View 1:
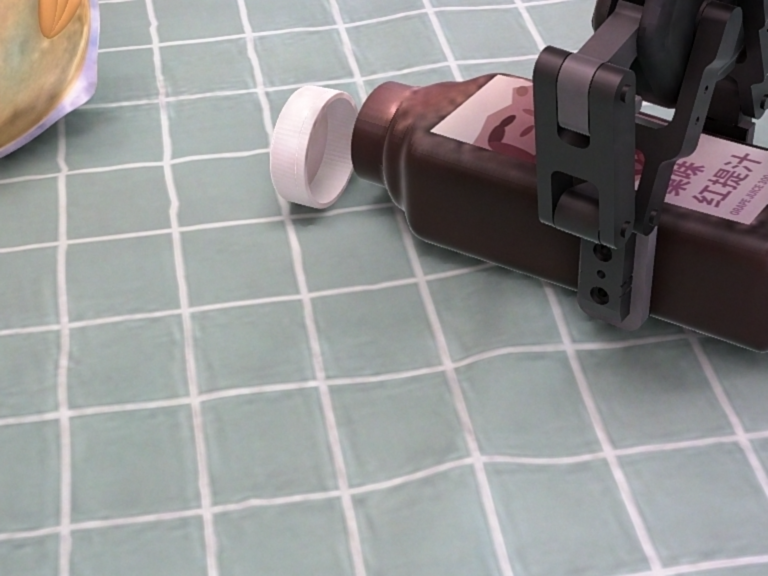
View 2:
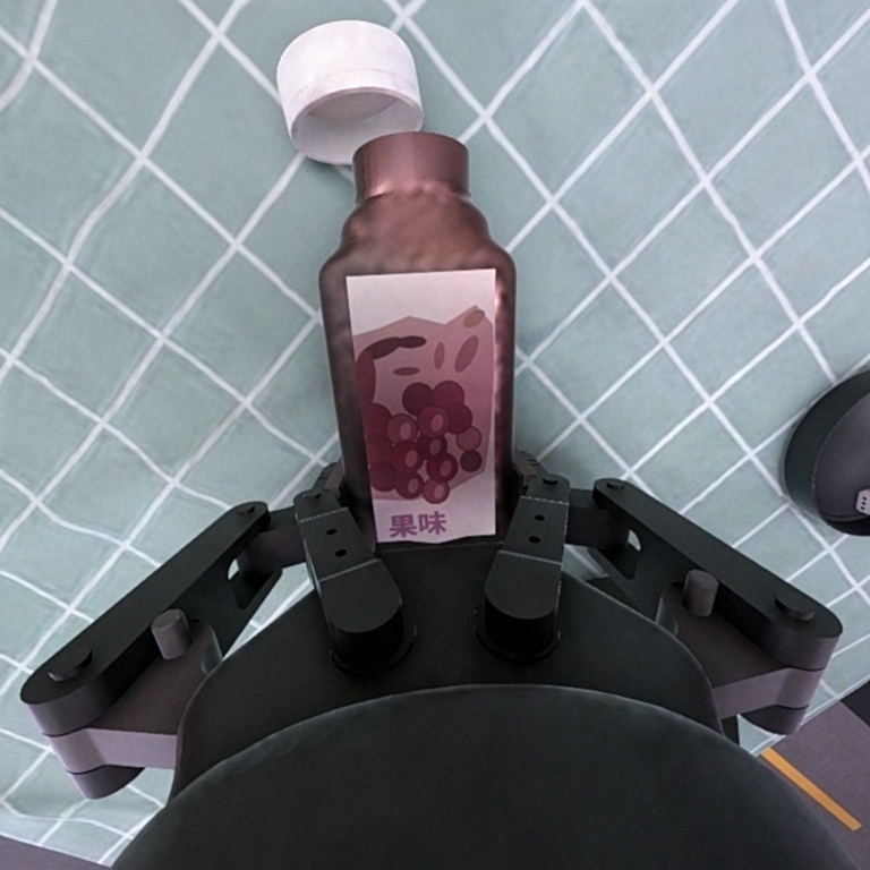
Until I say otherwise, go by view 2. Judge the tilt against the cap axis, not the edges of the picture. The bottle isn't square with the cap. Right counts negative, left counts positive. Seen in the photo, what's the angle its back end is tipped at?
7°

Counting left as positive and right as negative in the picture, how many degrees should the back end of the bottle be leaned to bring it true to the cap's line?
-7°

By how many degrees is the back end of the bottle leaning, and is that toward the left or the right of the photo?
7°, toward the left.

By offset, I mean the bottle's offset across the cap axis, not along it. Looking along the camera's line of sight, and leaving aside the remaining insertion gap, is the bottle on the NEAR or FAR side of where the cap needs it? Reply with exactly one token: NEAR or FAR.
NEAR

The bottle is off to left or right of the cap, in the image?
Right

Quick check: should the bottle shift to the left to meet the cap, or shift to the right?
It should shift to the left.

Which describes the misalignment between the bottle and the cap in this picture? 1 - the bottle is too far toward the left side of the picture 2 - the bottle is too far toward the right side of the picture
2
